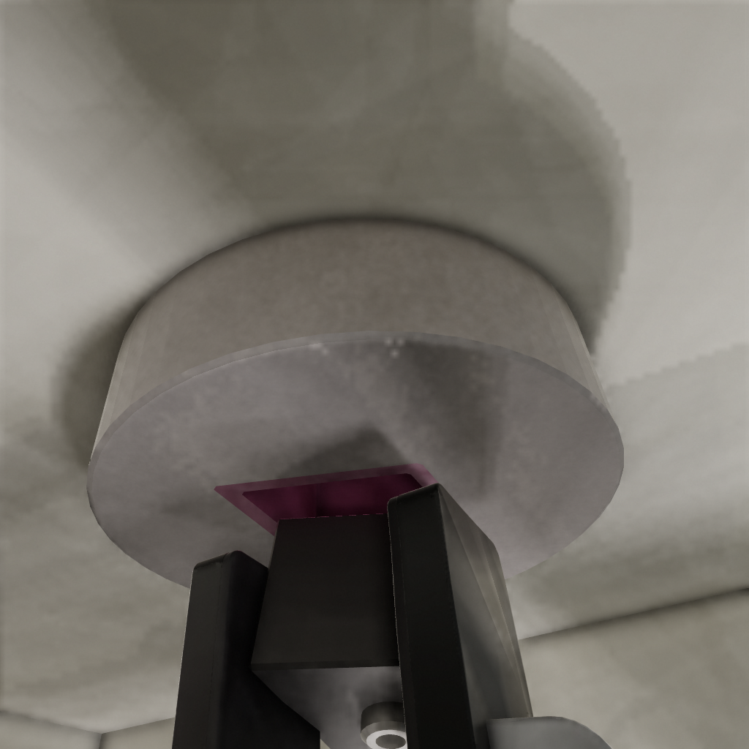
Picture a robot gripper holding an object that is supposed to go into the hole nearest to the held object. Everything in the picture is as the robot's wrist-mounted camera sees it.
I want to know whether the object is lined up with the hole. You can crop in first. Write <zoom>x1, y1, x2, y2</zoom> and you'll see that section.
<zoom>220, 309, 660, 749</zoom>
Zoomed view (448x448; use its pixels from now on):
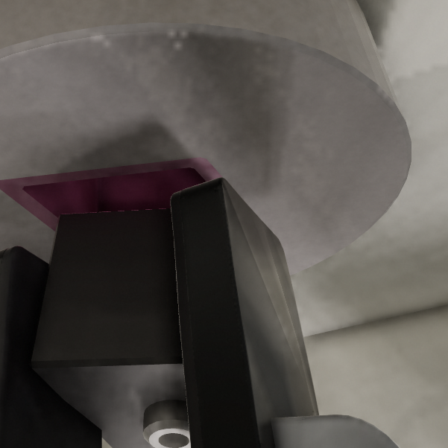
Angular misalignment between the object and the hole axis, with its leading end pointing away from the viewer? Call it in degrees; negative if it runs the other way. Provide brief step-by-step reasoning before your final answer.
If it were straight, the object would be seen about 65° from end-on
It's seen about 51° from end-on
Its tail end leans 65 - 51 = 14° toward the viewer, so its leading end points away from the viewer
Answer: 14
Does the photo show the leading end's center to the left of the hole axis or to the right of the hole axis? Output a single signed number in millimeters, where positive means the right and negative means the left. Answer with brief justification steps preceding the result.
Leading end at (174, 252), hole at (144, 210)
Gap along the axis ≈ 7.1 mm
Pushed straight in, it lands at (170, 213)
Its miss has a component of 25.9 px to the right
Scale that way ≈ 5.98 px/mm
Offset = 25.9 / 5.98 = 4.3 mm
Answer: 4.3
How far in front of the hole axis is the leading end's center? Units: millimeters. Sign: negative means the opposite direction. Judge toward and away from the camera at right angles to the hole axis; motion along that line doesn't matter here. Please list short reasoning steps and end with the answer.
Leading end at (174, 252), hole at (144, 210)
Gap along the axis ≈ 7.1 mm
Pushed straight in, it lands at (170, 213)
Its miss has a component of 4.8 px away from the viewer
Scale that way ≈ 2.89 px/mm
Offset = 4.8 / 2.89 = 1.7 mm
Answer: -1.7
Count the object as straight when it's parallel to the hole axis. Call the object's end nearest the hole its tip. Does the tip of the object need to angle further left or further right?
Further left
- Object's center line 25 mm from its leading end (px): (172, 408)
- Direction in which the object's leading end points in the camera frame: [0.03, -0.58, 0.81]
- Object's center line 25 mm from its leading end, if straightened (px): (189, 425)
